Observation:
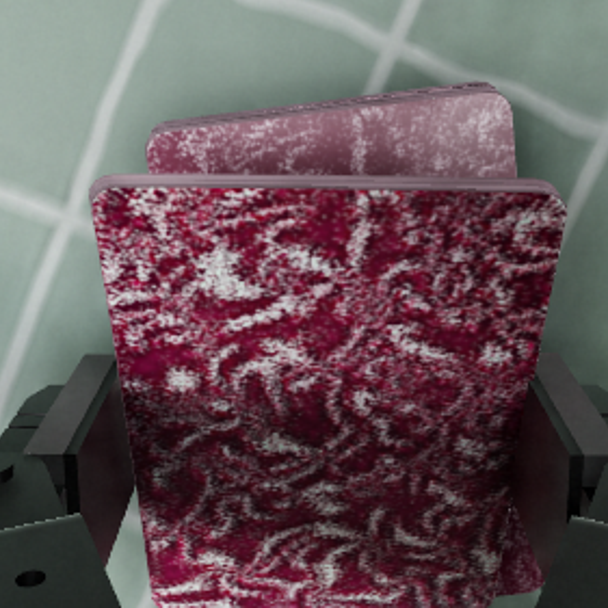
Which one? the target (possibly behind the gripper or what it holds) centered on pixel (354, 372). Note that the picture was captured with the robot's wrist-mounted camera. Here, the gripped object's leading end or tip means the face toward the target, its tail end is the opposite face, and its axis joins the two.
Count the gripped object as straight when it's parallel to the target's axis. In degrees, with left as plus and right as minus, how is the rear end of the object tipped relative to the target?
+4°
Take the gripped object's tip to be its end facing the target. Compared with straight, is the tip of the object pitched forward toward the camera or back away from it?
The tip is pitched forward toward the camera.
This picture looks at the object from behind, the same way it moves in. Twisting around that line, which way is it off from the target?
Clockwise.
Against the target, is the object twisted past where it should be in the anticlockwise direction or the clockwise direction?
clockwise
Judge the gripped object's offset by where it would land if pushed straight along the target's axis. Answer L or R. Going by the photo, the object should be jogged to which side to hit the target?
R
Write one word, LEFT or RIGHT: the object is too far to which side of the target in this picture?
LEFT
